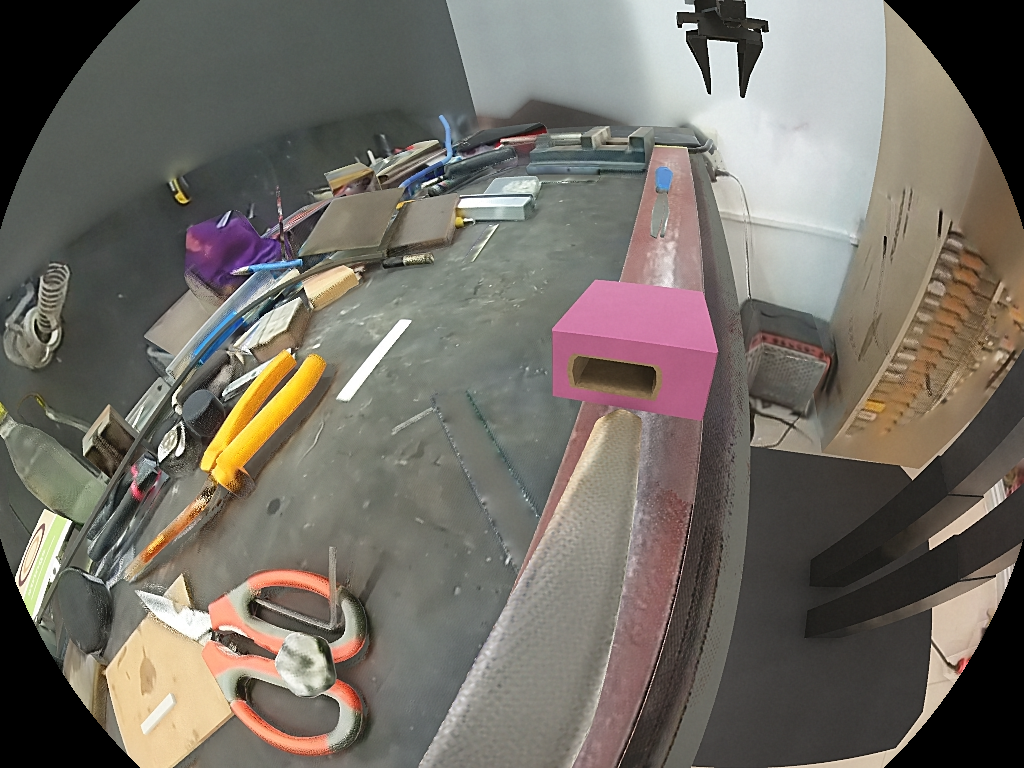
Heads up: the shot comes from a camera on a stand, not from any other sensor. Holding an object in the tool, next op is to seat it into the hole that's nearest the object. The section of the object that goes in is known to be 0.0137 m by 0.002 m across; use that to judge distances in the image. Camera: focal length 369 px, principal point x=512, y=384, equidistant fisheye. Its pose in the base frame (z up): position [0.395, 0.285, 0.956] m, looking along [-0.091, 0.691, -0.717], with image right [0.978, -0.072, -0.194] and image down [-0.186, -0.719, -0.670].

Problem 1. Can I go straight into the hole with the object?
No. Move the object 5.0 mm left and 6.8 mm towards the camera. Then guide it straight in.
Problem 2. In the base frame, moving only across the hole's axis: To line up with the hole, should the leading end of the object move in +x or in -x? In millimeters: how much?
-x, 2.2 mm
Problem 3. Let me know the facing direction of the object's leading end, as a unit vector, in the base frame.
[0.40, 0.87, -0.30]
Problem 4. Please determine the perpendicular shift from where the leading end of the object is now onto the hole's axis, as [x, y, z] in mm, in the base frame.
[-2.2, 3.8, 7.2]
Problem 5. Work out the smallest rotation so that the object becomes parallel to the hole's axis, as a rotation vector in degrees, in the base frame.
[-1, 0, -1]
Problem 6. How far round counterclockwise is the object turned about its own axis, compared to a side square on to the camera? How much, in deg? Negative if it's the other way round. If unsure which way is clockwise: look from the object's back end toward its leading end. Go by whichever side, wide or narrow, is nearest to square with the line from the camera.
5
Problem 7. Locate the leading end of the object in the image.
x=625, y=411
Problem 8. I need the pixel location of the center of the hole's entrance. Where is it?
x=613, y=376
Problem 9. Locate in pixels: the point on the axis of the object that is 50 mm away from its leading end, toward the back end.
x=562, y=612
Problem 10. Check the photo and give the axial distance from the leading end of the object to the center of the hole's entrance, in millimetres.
1.8 mm
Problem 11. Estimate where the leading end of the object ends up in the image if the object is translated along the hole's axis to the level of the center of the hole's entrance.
x=626, y=407
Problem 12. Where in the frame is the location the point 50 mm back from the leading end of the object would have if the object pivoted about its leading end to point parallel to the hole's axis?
x=558, y=608
